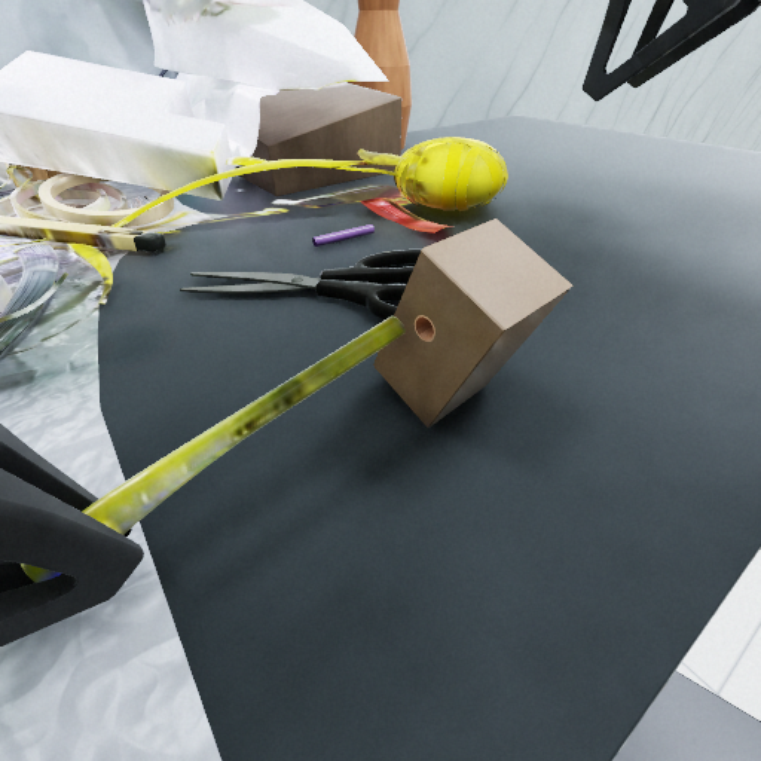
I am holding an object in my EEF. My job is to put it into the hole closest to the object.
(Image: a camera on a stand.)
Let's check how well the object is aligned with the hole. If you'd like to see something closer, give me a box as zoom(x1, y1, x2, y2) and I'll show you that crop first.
zoom(310, 260, 460, 410)
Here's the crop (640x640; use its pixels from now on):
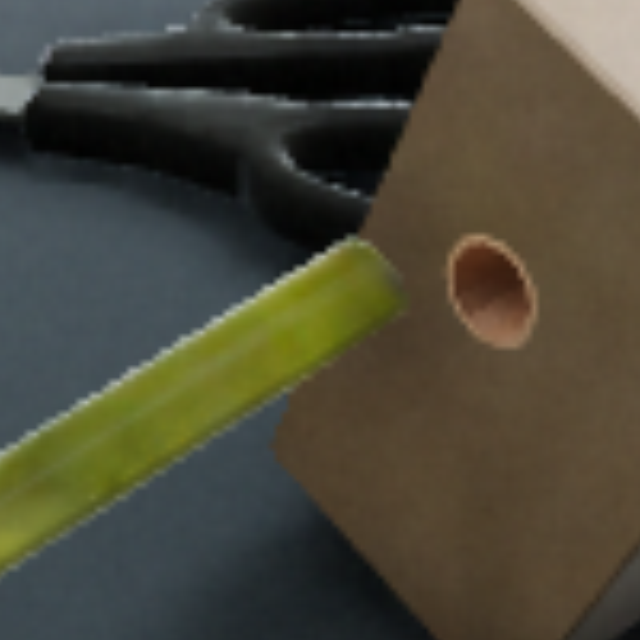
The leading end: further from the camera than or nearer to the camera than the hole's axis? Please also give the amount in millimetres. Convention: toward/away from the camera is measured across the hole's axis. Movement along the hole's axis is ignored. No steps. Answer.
3 mm further
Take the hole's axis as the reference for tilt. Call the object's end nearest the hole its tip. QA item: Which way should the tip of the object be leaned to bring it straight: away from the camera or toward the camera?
The tip should be leaned 5° away from the camera.
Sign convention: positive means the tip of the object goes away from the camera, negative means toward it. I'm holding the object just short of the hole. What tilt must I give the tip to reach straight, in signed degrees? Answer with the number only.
5
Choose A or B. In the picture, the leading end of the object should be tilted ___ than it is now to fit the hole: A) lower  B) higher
A
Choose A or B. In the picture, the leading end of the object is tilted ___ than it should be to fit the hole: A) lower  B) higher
B
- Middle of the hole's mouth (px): x=490, y=292
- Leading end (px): x=383, y=271
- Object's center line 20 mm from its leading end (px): x=193, y=396
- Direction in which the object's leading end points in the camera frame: [0.73, -0.53, 0.42]
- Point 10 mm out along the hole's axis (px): x=402, y=340
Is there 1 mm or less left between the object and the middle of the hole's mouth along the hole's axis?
No
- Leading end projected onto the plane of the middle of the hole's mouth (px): x=438, y=243
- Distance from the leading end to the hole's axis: 6 mm
